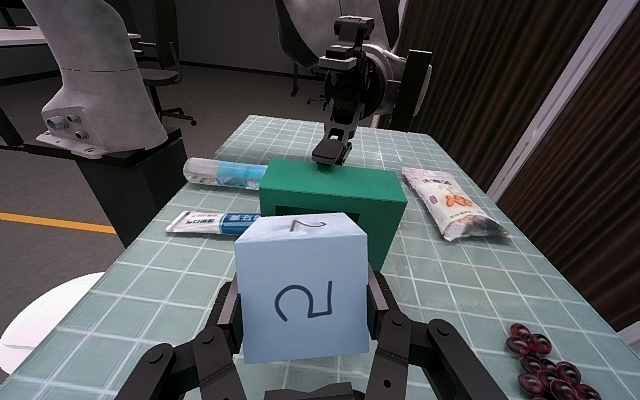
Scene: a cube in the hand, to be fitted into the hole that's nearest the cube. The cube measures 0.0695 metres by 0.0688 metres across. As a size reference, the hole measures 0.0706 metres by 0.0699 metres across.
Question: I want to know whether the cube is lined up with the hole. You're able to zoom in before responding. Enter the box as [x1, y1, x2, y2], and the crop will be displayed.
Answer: [180, 120, 460, 400]
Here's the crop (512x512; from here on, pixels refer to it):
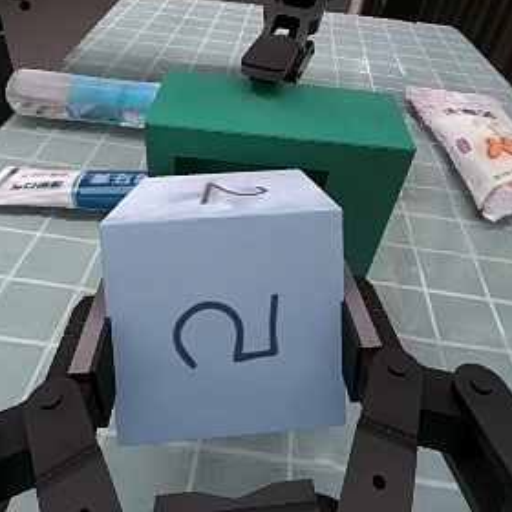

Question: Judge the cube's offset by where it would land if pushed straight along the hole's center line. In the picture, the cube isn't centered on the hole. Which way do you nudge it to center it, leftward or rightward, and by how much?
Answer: Rightward, 8 mm

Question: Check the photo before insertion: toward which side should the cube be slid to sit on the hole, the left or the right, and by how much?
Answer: The right, 8 mm

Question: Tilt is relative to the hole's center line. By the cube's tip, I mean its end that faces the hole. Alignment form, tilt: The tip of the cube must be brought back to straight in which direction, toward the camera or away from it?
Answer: The tip must be brought back 30° toward the camera.

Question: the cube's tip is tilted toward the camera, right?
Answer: no

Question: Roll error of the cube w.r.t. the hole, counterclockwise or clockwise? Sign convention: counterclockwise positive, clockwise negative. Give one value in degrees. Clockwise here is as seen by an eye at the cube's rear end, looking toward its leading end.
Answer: 7

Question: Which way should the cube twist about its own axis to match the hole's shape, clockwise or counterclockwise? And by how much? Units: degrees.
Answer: Clockwise, 7 degrees

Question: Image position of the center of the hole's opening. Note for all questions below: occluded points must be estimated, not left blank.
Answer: (245, 217)

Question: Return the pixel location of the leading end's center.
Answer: (226, 247)

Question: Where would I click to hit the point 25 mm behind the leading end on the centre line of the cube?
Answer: (227, 269)

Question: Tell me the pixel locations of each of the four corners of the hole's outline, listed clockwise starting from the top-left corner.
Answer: (174, 155), (329, 171), (304, 268), (176, 256)

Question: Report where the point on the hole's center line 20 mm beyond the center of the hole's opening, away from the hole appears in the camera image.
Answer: (243, 248)

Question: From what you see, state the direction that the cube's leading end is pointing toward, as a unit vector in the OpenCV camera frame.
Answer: [-0.07, -0.11, 0.99]

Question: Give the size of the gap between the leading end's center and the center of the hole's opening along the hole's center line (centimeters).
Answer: 2.3 cm

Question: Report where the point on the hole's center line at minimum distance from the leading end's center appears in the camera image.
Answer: (243, 253)

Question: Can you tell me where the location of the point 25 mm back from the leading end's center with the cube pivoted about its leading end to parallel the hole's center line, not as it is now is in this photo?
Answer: (221, 295)

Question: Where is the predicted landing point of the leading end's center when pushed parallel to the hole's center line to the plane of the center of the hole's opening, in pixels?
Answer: (231, 211)

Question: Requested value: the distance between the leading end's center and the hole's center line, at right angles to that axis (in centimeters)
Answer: 0.8 cm
